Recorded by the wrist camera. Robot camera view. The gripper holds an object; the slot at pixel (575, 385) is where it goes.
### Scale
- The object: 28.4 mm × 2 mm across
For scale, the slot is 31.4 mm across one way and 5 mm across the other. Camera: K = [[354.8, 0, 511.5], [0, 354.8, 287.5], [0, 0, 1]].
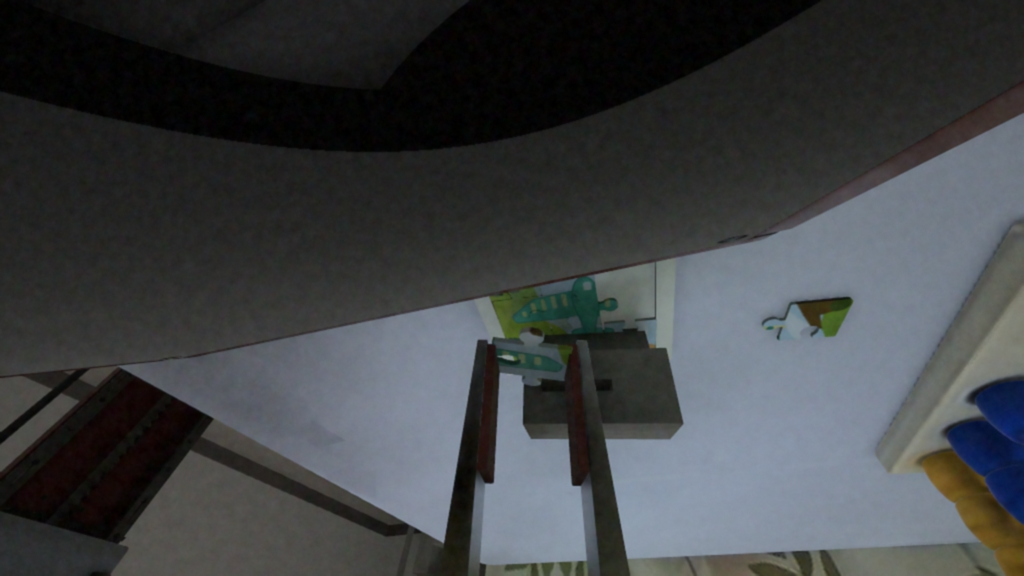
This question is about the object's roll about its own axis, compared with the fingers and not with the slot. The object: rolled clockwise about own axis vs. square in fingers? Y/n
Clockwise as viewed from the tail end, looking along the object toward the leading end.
yes
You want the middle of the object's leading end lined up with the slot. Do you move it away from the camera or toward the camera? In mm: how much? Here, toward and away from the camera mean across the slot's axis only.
4.0 mm toward
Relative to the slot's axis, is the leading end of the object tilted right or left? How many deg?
7° left
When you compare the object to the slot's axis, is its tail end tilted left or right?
right
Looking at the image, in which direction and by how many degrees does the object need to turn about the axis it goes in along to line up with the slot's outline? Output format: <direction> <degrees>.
counterclockwise 6
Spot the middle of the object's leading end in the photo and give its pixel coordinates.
x=531, y=383
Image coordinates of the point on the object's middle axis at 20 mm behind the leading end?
x=531, y=365
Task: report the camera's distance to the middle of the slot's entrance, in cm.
16.3 cm
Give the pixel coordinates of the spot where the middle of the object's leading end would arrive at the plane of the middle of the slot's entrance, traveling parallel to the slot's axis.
x=532, y=385
